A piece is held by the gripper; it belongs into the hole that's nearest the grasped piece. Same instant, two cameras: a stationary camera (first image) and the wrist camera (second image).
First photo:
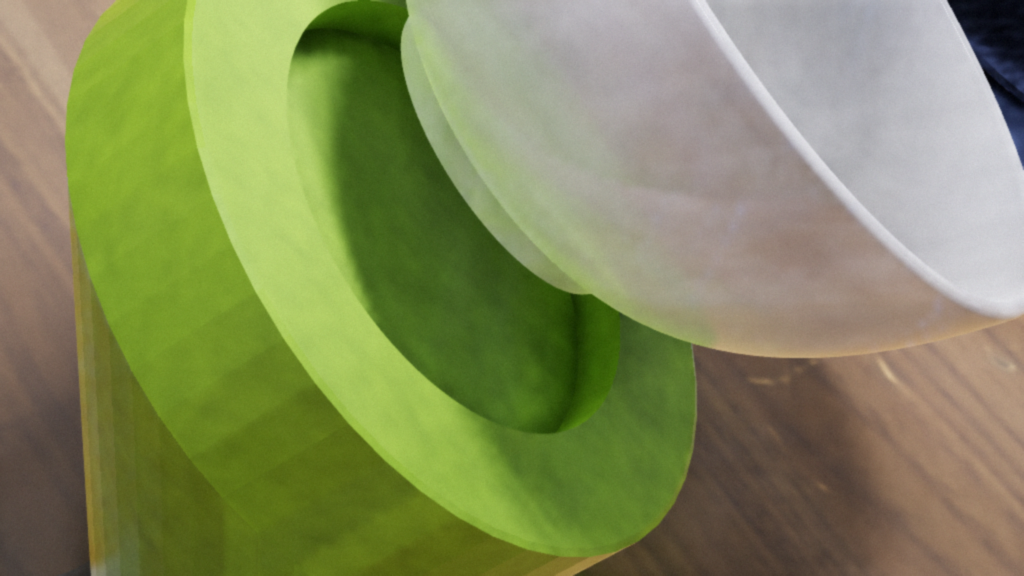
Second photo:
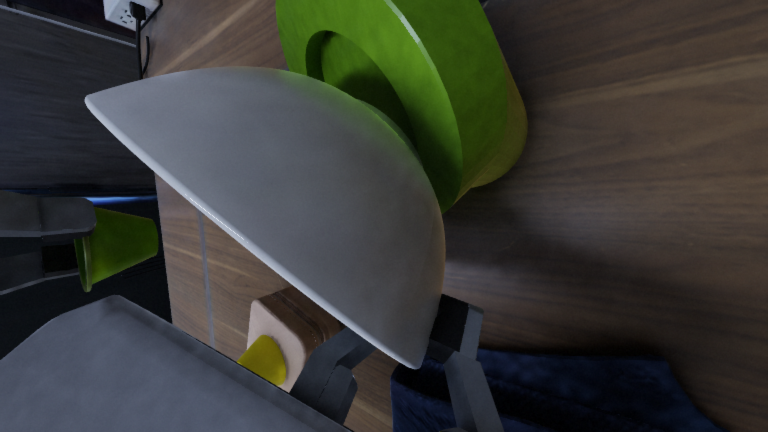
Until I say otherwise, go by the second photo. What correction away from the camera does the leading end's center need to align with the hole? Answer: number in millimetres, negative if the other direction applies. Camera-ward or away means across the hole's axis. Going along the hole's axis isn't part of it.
7.9
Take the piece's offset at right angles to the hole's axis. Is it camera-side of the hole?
Yes.
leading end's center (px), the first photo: [507, 150]
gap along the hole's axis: 4.6 mm
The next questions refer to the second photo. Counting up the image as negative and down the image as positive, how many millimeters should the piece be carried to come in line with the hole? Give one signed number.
-15.8 mm
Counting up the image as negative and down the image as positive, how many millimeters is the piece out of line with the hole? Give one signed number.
+15.8 mm
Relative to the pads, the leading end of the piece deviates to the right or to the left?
right
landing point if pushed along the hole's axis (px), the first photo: [488, 162]
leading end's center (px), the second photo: [375, 151]
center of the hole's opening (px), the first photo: [461, 212]
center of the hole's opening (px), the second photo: [358, 123]
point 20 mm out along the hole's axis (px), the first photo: [547, 158]
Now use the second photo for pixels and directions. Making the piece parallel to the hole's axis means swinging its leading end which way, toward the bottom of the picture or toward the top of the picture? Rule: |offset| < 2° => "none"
down
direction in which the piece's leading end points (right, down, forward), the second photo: [0.61, -0.73, 0.30]
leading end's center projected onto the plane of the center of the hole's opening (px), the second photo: [382, 146]
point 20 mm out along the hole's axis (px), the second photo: [328, 144]
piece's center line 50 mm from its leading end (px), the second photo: [305, 225]
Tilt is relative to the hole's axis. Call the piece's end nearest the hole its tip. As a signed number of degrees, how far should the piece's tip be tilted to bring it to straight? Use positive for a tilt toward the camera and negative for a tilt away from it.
+3°
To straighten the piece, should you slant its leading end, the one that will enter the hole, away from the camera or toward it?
toward
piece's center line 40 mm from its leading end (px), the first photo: [690, 30]
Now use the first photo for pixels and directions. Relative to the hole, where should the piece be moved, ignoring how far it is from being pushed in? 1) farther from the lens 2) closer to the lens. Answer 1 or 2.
2
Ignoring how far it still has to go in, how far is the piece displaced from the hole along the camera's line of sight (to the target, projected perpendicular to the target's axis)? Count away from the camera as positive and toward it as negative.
+17.0 mm
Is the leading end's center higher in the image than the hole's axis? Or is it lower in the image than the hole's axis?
higher
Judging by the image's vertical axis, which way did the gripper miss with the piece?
Up
